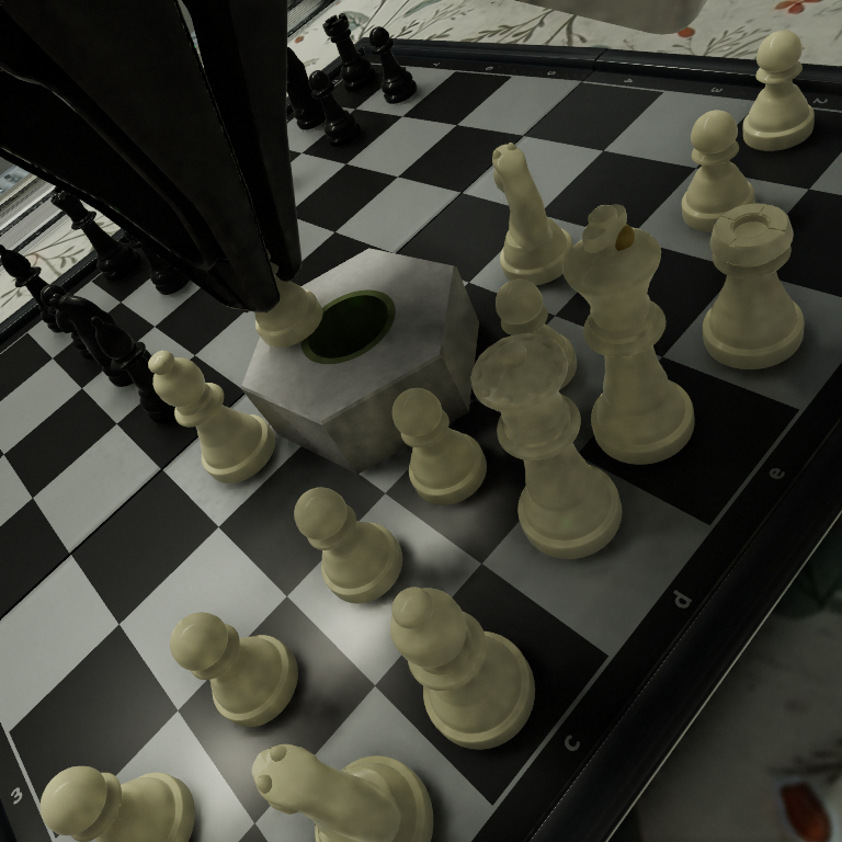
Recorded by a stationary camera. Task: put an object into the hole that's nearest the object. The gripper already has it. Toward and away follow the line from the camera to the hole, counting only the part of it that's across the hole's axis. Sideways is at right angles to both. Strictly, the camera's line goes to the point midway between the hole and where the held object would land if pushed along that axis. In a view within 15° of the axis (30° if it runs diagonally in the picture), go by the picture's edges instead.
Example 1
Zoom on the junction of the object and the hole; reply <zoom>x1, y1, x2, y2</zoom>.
<zoom>160, 190, 480, 510</zoom>
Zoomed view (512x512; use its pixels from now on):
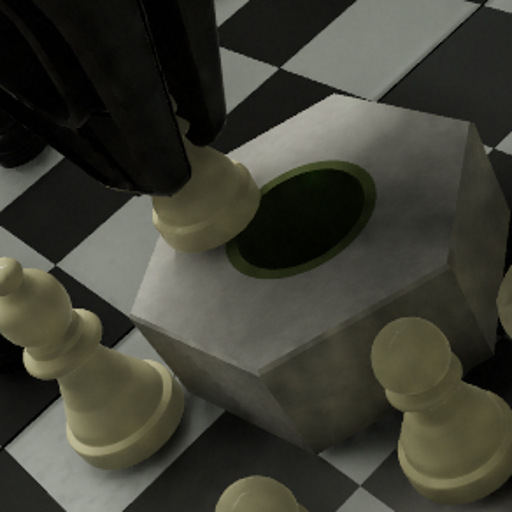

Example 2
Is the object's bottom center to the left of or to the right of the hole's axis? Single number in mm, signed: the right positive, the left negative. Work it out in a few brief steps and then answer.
Bottom at (212, 215), hole at (299, 217)
Gap along the axis ≈ 0.0 mm
Pushed straight in, it lands at (213, 215)
Its miss has a component of 72.2 px to the left
Scale that way ≈ 7.28 px/mm
Offset = 72.2 / 7.28 = 9.9 mm
Final answer: -9.9

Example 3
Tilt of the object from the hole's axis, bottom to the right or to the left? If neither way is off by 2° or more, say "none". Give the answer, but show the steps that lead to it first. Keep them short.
Bottom at (212, 215)
10 mm back along its center line: (178, 162)
If it were straight, that would be at (177, 162)
The difference has a component of 0.3 px to the right
At about 7.45 px/mm, that's 0.3 / 7.45 = 0.0 mm
Its top leans asin(0.0 / 10) = 0° that way
Final answer: none

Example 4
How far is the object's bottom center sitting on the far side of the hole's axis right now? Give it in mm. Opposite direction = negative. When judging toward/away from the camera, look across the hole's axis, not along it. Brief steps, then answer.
Bottom at (212, 215), hole at (299, 217)
Gap along the axis ≈ 0.0 mm
Pushed straight in, it lands at (213, 215)
Its miss has a component of 47.5 px further from the camera
Scale that way ≈ 4.22 px/mm
Offset = 47.5 / 4.22 = 11.3 mm
Final answer: 11.3

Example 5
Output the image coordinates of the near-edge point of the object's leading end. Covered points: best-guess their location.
(228, 242)

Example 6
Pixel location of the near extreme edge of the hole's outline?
(324, 253)

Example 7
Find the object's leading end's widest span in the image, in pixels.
107 px

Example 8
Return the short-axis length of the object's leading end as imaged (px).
60 px

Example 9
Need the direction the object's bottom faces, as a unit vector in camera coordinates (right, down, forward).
[0.34, 0.62, 0.71]

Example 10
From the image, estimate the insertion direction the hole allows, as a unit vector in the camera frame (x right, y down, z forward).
[0.35, 0.61, 0.71]
